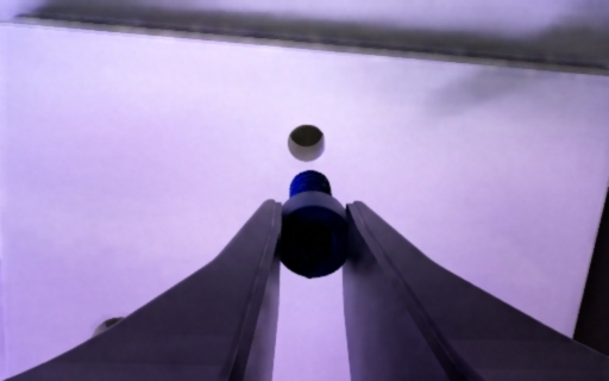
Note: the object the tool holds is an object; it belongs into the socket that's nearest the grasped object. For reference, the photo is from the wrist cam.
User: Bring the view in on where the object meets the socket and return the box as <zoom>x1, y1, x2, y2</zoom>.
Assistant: <zoom>210, 70, 410, 270</zoom>
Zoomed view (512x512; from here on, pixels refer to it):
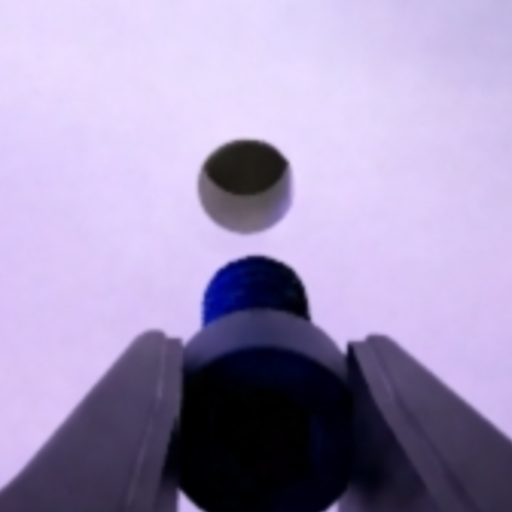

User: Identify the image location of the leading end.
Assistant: (255, 303)

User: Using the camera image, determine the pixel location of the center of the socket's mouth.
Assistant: (247, 186)

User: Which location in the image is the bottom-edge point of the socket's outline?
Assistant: (247, 233)

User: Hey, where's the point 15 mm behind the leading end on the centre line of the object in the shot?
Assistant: (257, 370)

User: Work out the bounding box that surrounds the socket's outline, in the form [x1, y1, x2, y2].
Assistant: [198, 140, 294, 232]

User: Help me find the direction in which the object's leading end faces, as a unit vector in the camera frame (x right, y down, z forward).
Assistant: [0.00, -0.32, 0.95]

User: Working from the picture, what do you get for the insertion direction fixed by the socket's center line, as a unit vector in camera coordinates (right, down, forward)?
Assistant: [-0.01, -0.31, 0.95]

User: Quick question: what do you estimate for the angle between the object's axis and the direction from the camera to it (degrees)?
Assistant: 18

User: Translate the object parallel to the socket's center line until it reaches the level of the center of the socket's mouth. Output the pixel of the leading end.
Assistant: (249, 203)

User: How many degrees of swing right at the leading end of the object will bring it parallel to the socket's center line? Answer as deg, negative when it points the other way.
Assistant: -1

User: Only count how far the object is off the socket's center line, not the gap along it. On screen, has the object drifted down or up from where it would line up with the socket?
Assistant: Down
